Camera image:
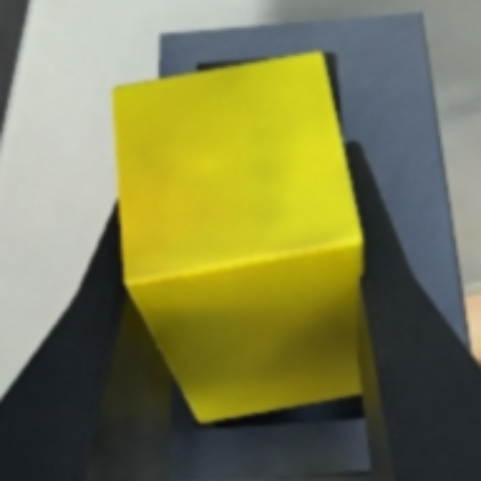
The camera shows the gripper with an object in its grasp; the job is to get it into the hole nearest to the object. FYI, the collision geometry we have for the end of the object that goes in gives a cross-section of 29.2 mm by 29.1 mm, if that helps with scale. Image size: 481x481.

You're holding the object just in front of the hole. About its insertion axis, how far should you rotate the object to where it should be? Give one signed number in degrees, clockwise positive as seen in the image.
+6°

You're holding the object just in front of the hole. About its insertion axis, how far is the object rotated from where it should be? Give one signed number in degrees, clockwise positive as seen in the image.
-6°

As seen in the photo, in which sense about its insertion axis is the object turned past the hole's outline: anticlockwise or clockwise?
anticlockwise

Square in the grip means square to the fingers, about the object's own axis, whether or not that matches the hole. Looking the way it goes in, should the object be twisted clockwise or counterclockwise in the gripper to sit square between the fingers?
It should be twisted clockwise in the gripper.
